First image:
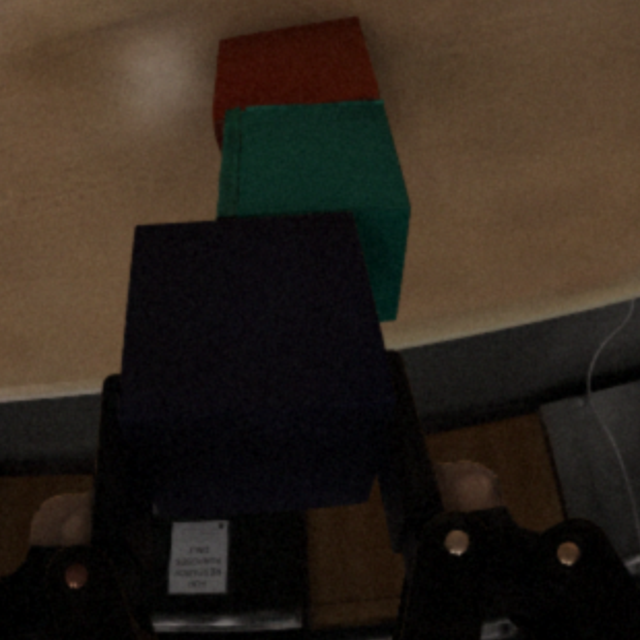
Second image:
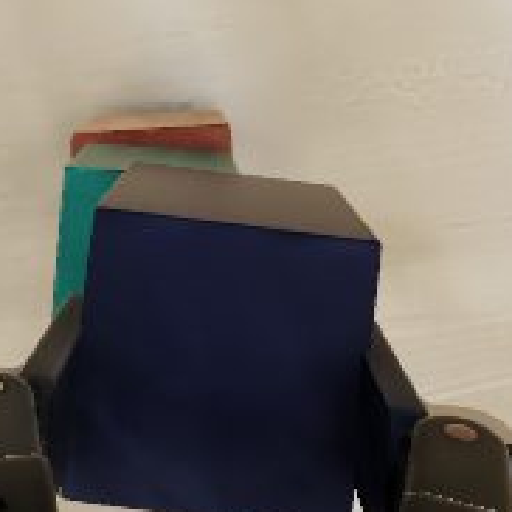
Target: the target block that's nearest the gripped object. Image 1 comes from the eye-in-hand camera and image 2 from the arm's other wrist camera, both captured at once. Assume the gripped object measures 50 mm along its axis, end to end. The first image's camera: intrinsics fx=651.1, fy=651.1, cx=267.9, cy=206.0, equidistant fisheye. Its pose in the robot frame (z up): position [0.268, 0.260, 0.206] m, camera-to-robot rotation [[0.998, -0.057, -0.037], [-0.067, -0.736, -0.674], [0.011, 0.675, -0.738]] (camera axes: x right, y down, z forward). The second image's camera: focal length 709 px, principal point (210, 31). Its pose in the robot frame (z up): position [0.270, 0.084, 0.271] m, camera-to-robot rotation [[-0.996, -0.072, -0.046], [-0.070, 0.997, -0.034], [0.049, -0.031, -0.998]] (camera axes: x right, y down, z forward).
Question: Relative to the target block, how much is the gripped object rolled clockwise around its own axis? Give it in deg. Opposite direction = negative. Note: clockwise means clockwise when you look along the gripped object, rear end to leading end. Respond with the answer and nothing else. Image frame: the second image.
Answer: +3
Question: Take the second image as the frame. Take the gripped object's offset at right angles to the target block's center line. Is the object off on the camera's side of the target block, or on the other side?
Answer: the other side
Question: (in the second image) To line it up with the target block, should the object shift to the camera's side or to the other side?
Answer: the camera's side
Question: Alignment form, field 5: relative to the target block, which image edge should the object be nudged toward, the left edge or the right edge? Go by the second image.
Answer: Left edge
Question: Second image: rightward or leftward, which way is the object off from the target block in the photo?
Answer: rightward
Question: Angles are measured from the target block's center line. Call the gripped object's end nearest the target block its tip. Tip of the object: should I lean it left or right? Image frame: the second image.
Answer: Left.
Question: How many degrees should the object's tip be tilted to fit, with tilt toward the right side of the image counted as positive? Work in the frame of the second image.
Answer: -3°
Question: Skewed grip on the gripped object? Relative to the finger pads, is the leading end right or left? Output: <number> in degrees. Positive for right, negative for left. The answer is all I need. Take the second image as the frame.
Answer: 0
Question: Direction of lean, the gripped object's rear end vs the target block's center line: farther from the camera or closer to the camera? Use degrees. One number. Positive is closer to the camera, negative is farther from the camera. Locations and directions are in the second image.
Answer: 0
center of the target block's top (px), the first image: (315, 275)
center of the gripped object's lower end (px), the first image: (248, 289)
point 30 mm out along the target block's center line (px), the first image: (322, 374)
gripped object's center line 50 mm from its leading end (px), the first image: (260, 471)
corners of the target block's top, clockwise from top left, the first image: (214, 217), (412, 205), (398, 322), (234, 331)
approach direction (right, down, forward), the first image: [-0.01, -0.67, 0.74]
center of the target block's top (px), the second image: (150, 264)
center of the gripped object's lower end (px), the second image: (221, 276)
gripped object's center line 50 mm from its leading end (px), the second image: (222, 370)
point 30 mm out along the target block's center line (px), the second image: (145, 308)
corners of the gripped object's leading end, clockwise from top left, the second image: (131, 160), (335, 185), (312, 393), (106, 367)
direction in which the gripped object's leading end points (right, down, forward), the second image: [0.01, 0.03, 1.00]
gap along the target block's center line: 4.0 mm
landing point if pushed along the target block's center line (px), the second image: (220, 271)
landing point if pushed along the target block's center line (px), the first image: (248, 277)
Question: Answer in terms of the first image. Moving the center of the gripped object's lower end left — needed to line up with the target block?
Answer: no
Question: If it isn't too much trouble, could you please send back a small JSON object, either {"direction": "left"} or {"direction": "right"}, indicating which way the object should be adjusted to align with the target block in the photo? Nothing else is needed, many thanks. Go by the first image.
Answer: {"direction": "right"}
